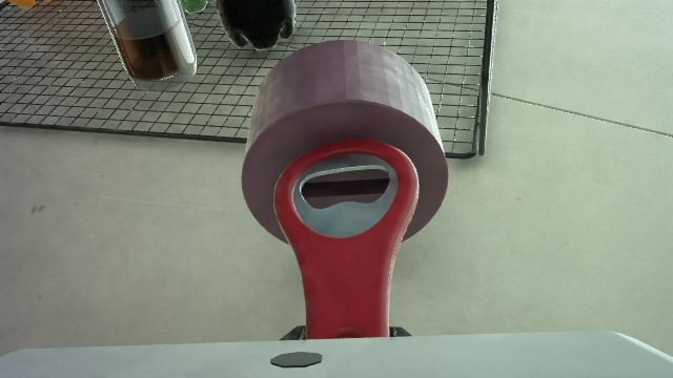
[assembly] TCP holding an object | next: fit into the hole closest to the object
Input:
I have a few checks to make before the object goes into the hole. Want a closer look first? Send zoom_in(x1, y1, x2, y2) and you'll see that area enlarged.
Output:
zoom_in(120, 0, 480, 360)
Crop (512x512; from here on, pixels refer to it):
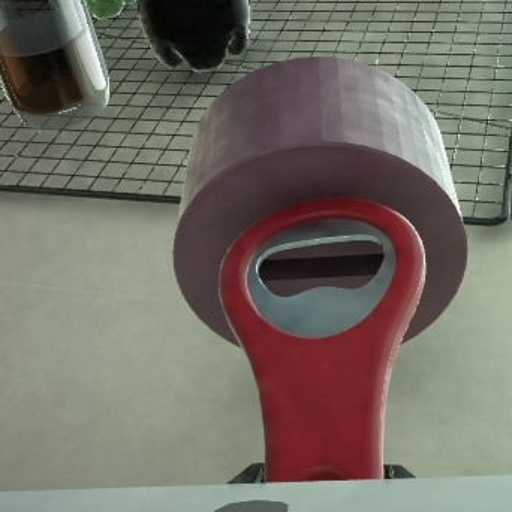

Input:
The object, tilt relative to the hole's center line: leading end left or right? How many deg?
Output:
1.0° right

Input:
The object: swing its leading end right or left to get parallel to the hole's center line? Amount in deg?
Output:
1.0° left

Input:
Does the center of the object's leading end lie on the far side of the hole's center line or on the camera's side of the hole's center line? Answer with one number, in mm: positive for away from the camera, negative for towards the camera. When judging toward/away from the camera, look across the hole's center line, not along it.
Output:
-21.6

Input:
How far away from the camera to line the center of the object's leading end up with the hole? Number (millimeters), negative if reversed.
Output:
21.6

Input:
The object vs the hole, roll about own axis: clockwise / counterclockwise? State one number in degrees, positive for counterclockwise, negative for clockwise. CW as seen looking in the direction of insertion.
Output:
6.3

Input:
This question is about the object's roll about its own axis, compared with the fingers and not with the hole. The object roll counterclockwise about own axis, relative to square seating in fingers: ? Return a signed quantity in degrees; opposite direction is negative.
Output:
6.0

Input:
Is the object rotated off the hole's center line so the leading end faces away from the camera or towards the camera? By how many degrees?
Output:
1.5° towards

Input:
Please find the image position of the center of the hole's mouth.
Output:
[320, 267]

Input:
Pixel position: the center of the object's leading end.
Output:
[319, 204]

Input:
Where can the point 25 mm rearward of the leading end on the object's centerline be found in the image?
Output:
[320, 272]

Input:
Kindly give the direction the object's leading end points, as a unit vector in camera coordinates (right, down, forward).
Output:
[0.00, -0.68, 0.73]

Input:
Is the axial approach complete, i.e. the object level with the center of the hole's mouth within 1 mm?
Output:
Yes

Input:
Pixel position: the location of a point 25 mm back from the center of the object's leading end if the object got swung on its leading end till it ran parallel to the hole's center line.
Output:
[322, 270]

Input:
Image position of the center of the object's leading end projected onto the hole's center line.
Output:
[320, 269]
